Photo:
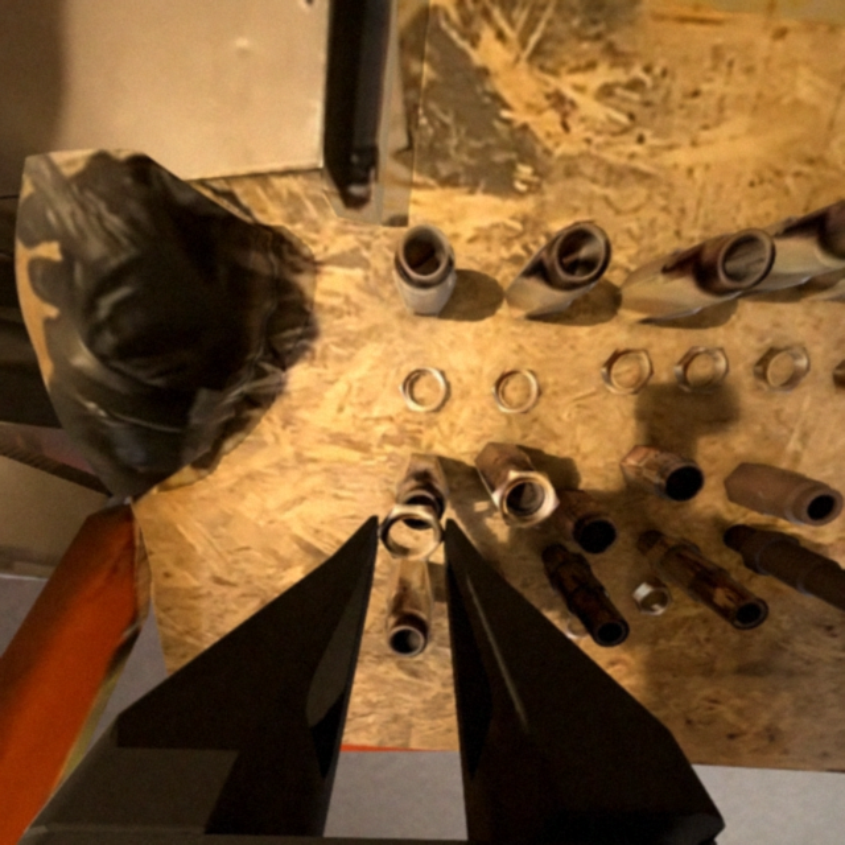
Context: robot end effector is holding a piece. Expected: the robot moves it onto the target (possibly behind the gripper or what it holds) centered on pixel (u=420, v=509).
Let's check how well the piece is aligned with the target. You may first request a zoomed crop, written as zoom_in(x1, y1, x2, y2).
zoom_in(340, 440, 480, 580)
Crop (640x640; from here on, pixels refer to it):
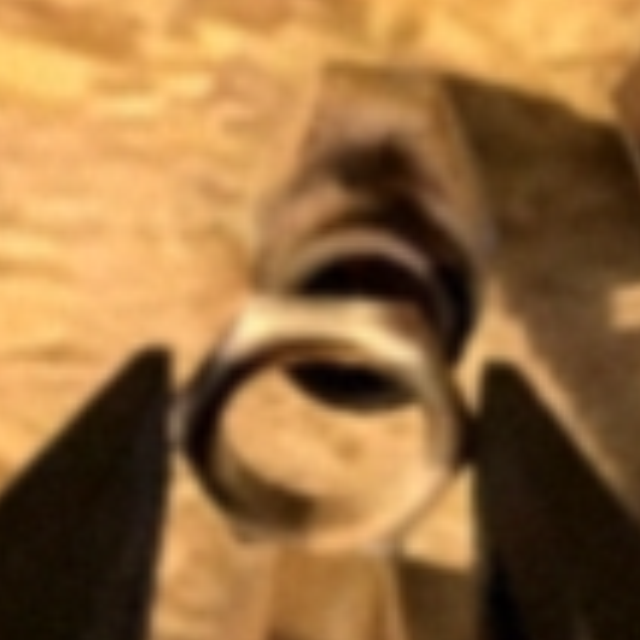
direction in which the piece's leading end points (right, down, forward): [0.00, -0.31, 0.95]
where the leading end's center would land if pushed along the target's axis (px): [329, 360]
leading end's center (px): [325, 413]
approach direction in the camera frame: [0.01, -0.18, 0.98]
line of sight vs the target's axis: 30 degrees
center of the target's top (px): [367, 319]
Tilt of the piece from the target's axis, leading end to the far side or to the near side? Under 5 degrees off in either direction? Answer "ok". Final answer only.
near side
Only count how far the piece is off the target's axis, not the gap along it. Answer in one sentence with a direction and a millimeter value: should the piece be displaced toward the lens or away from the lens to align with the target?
It should be displaced 4.7 mm toward the lens.
